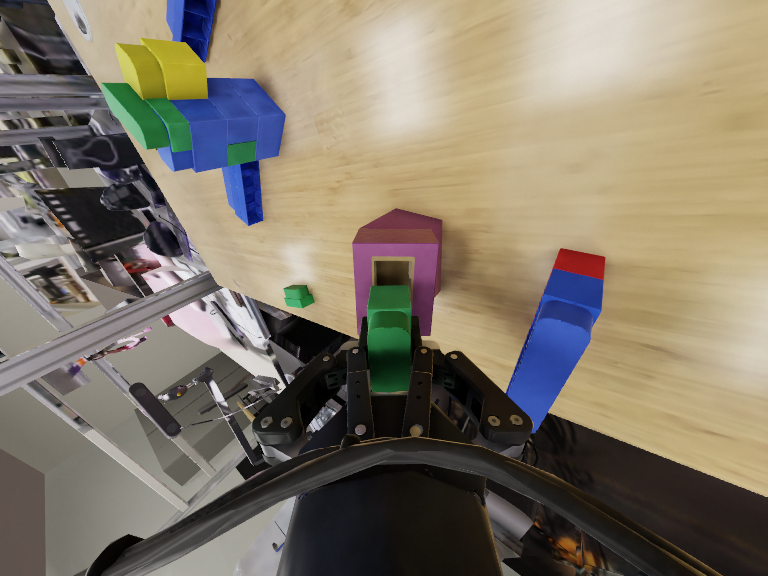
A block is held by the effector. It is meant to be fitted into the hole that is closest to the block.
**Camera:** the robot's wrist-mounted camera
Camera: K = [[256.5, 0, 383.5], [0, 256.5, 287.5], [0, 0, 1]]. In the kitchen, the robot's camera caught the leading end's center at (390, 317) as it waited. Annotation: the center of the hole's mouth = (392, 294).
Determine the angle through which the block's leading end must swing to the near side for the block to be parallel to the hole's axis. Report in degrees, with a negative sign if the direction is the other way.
0
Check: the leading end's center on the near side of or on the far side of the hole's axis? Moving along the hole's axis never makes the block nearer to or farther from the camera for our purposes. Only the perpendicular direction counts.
Far side
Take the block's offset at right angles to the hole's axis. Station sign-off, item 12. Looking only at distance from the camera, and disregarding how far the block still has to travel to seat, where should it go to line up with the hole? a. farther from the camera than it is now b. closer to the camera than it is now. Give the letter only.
b
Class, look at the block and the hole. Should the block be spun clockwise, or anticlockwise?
clockwise
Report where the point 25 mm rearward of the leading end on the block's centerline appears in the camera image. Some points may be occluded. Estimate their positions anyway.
(390, 334)
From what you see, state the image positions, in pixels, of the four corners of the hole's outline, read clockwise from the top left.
(373, 260), (412, 260), (409, 324), (375, 324)
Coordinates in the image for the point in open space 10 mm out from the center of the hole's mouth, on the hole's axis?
(392, 300)
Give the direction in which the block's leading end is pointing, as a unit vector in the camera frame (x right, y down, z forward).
[0.03, -0.44, 0.90]
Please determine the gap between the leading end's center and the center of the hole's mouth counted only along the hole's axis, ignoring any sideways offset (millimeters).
11.5
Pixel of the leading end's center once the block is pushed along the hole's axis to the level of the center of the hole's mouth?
(390, 310)
